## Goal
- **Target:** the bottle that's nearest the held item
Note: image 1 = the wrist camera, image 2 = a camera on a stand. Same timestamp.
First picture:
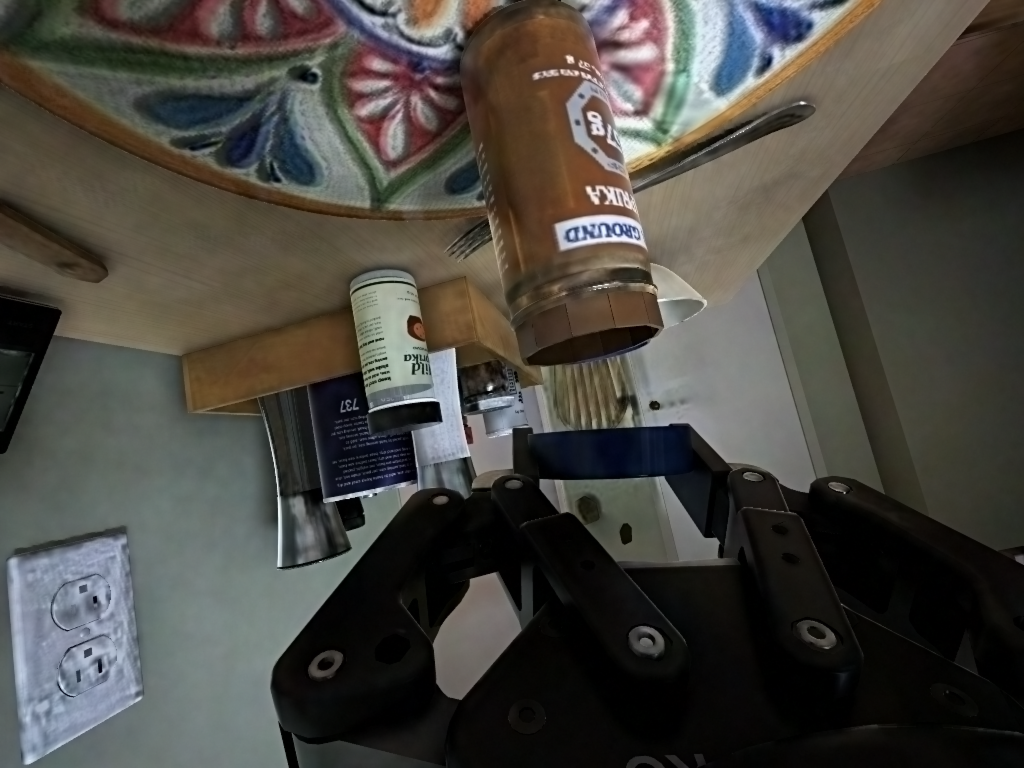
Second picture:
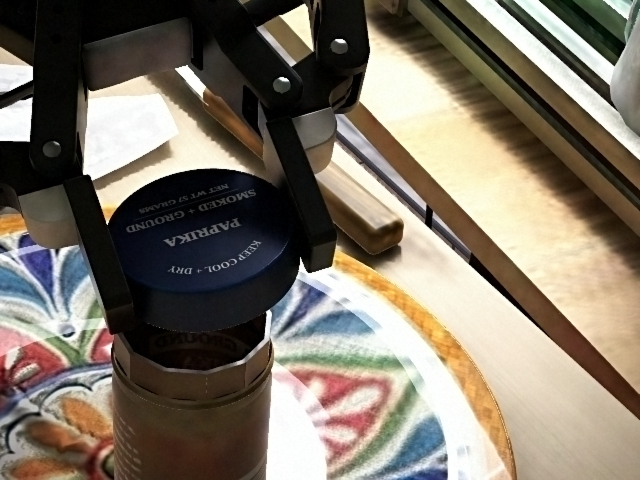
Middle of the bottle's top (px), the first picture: x=591, y=348
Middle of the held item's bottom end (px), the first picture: x=606, y=430
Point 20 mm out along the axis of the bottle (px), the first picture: x=605, y=411
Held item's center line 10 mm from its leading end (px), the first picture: x=608, y=462
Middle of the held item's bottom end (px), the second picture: x=205, y=265
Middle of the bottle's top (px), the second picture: x=193, y=319
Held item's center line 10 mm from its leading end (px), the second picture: x=201, y=237
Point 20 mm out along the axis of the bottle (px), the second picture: x=195, y=265
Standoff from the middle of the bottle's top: 26 mm
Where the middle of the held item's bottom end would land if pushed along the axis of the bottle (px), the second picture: x=203, y=337
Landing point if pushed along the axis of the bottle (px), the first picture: x=588, y=353
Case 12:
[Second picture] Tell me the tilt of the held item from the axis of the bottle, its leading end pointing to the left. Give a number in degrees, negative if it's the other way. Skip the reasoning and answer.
-8
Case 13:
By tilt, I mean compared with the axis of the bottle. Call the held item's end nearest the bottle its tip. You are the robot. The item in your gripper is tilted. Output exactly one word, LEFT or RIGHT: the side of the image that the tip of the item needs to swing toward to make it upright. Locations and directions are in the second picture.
LEFT
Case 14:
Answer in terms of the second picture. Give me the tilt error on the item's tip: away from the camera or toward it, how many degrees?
Away from the camera, 3°
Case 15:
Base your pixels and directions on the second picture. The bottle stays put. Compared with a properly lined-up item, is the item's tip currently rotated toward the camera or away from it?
The tip is rotated 3° away from the camera.
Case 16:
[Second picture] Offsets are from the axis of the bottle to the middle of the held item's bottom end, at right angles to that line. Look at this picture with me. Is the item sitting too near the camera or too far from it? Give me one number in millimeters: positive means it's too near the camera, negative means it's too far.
+7 mm
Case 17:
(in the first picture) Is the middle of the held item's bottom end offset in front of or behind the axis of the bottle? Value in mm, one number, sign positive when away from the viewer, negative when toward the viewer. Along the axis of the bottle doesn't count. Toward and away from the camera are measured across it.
+8
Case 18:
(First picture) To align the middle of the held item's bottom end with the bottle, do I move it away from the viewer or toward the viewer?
Toward
